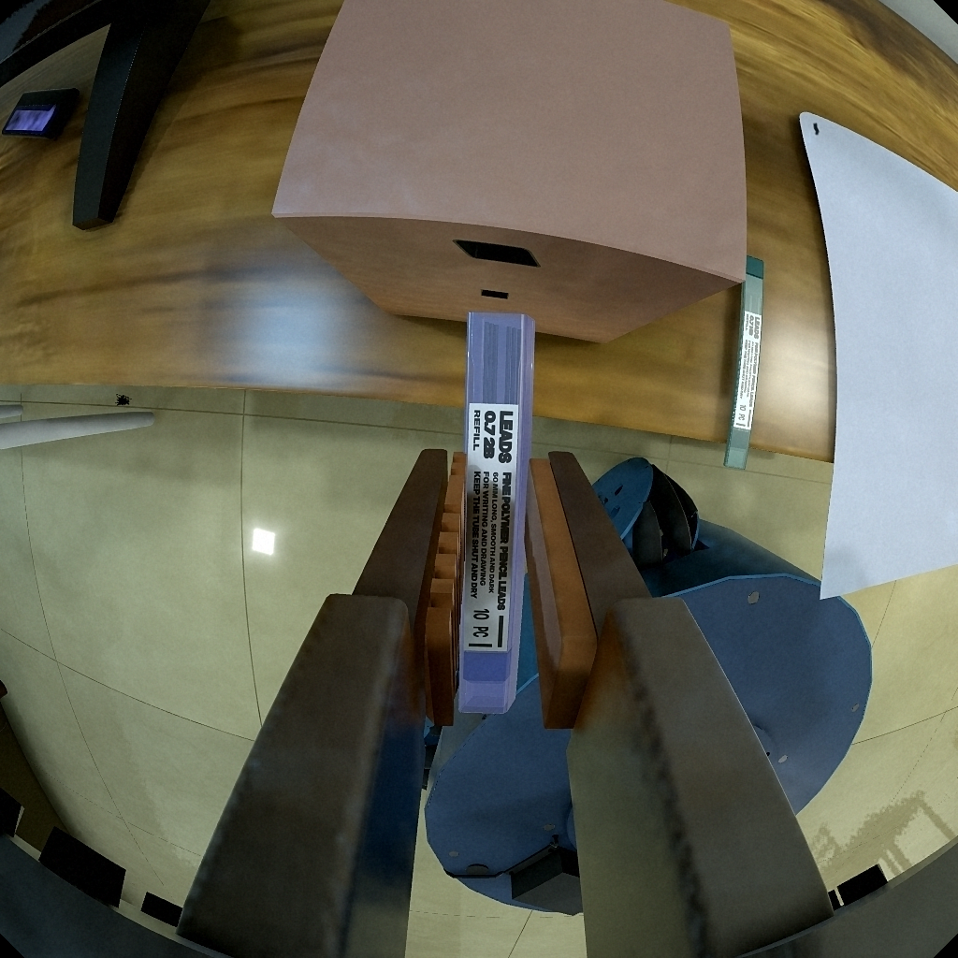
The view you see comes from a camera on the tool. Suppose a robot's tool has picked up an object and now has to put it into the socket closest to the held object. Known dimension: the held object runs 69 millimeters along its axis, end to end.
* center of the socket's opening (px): (498, 253)
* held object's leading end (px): (502, 315)
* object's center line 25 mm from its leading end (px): (497, 475)
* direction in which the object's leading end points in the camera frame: [0.03, -0.99, -0.16]
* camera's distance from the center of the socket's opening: 7.7 cm
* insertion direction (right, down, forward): [0.13, -0.98, -0.17]
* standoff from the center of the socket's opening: 11 mm
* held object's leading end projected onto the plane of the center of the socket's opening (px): (511, 251)
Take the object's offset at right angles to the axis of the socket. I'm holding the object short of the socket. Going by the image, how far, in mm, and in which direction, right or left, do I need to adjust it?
2 mm, left
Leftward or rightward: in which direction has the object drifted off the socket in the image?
Rightward
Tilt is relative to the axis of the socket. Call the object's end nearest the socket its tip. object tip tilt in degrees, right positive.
-6
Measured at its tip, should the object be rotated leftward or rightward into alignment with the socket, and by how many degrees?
Rightward, 6°
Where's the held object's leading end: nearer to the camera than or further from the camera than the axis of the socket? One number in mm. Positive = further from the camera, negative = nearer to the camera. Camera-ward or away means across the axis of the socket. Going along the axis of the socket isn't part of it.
-2
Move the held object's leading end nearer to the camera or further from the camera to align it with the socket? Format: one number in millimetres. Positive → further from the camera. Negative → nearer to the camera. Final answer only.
2
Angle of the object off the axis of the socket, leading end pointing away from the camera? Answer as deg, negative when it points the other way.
1
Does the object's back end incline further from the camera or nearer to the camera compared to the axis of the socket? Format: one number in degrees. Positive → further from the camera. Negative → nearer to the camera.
-1
